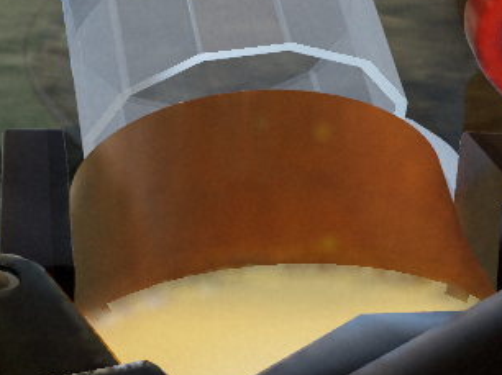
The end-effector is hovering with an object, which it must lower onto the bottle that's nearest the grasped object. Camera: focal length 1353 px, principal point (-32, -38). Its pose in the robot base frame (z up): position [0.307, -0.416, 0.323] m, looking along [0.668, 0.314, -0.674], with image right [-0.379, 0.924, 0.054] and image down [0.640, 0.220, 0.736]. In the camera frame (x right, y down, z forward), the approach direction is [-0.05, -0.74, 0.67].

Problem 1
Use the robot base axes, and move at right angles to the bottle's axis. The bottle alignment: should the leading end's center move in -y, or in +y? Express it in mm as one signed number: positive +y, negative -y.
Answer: -1
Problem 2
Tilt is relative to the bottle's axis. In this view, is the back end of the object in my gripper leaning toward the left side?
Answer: Yes
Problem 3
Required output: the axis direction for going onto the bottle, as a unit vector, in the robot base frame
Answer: [0.00, 0.00, -1.00]
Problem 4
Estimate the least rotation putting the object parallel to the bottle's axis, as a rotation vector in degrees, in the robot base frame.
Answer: [-4, -3, 0]
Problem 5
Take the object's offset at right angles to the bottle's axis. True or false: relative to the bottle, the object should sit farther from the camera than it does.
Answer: False
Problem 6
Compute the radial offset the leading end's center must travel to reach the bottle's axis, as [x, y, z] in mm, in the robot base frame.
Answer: [-1.5, -0.7, 0.0]
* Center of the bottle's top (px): (244, 144)
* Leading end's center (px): (252, 194)
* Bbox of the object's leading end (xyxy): [70, 88, 441, 281]
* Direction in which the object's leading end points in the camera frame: [0.03, -0.76, 0.66]
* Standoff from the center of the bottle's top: 6 mm
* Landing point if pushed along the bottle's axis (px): (242, 152)
